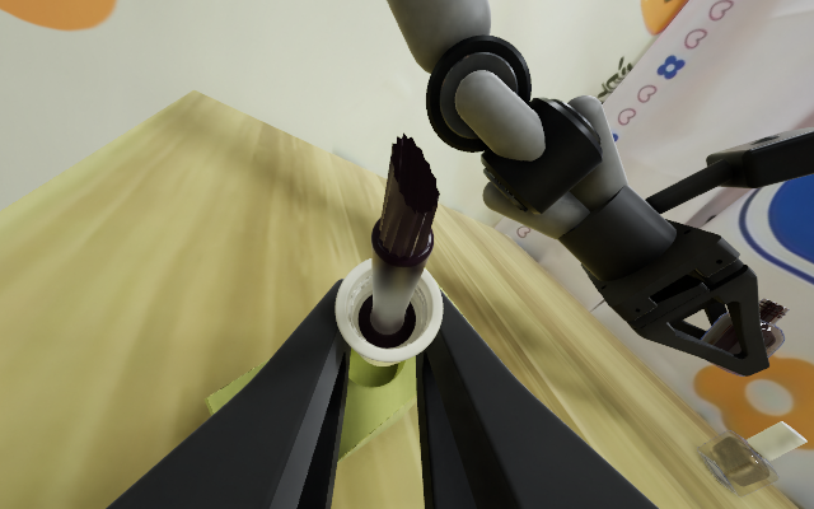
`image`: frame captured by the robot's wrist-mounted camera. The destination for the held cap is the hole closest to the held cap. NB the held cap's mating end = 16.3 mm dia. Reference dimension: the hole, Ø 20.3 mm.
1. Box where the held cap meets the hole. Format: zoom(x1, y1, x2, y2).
zoom(230, 210, 490, 470)
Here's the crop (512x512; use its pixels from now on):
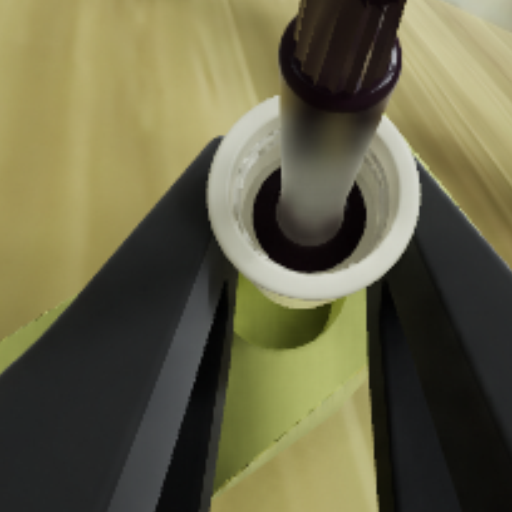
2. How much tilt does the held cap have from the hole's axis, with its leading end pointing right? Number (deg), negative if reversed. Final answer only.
+3
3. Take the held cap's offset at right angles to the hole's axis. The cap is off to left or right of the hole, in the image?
Right
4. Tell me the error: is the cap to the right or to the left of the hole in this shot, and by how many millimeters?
To the right, 2.2 millimeters
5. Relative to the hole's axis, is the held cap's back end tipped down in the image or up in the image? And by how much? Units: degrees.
down, 6 degrees
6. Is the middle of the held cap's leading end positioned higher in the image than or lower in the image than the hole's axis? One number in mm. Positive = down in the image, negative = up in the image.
-2.4
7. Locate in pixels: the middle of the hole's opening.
(282, 277)
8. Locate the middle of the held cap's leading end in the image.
(302, 250)
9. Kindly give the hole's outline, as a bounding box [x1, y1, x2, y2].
[214, 212, 348, 349]
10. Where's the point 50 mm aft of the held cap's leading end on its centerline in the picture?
(322, 154)
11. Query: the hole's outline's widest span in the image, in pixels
139 px
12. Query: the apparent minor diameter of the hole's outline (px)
132 px
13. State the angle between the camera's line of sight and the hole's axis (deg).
11 degrees
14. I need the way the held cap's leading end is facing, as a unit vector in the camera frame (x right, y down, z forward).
[-0.10, 0.38, 0.92]
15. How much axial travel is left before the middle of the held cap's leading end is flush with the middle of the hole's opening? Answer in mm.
Hard to tell from nearly end-on: about 1 to 12 mm. A side view would settle it.
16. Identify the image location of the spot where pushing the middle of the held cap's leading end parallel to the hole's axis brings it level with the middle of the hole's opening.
(297, 261)
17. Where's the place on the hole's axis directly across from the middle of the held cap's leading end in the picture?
(285, 267)
